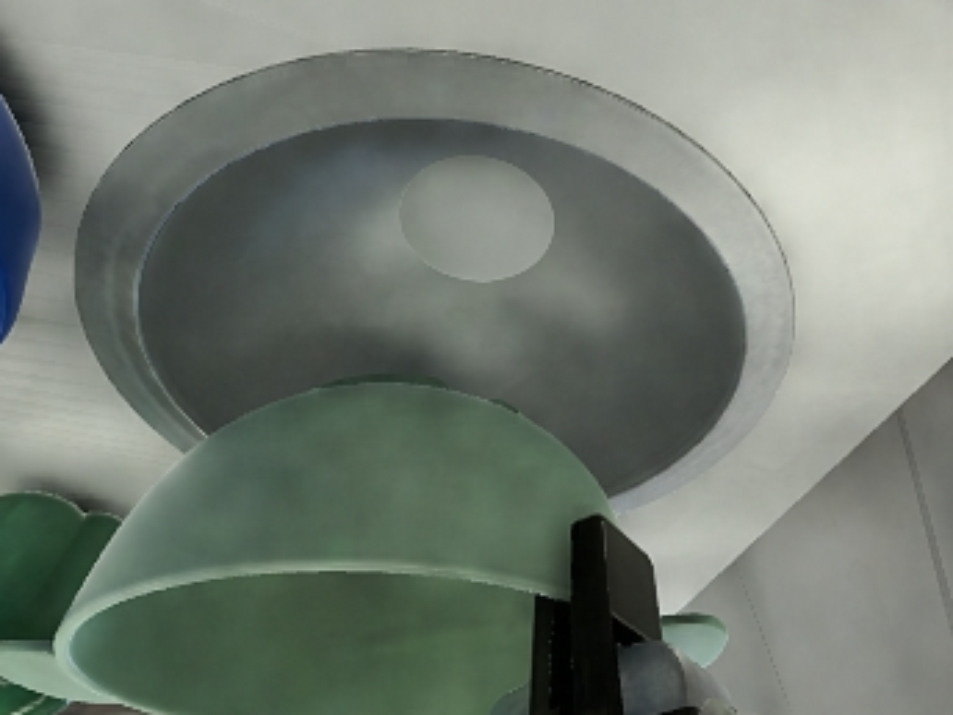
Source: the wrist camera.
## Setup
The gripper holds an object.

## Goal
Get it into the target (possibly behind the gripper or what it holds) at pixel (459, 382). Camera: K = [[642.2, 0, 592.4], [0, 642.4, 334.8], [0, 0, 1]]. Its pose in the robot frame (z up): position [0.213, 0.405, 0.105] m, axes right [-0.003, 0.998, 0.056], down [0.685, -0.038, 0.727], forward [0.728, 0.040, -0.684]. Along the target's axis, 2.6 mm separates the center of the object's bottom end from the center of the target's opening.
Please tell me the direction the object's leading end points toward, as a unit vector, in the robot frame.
[-0.01, 0.01, -1.00]
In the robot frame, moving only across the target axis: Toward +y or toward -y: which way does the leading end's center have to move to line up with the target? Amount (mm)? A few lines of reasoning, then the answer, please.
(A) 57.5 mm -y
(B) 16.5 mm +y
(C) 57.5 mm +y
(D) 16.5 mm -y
Move to the right ≈ 9.1 mm, along [0.25, 0.97, 0.00]
Move away from the viewer ≈ -30.5 mm, along [0.97, -0.25, 0.00]
y: 9.1 × 0.97 + -30.5 × -0.25 = 16.5 mm
Answer: B
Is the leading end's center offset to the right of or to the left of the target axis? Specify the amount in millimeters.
left, 9.1 mm
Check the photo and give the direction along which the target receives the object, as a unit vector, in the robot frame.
[0.00, 0.00, -1.00]
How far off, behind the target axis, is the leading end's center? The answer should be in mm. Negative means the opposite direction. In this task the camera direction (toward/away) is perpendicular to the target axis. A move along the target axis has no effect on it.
30.5
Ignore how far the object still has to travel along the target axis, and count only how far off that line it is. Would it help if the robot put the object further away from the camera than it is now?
No
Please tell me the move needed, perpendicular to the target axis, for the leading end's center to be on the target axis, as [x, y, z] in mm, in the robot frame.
[-27.3, 16.3, 0.0]
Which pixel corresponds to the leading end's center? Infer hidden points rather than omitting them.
(414, 454)
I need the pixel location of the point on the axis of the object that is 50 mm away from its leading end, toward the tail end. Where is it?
(382, 645)
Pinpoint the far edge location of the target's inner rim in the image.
(436, 517)
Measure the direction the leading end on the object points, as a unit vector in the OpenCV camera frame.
[-0.05, -0.74, 0.67]
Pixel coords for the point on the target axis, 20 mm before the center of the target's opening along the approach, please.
(452, 450)
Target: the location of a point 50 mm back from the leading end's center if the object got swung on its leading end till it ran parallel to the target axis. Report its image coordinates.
(383, 644)
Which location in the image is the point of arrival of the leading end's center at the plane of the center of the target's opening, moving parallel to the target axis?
(415, 446)
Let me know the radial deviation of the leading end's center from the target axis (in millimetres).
31.8 mm
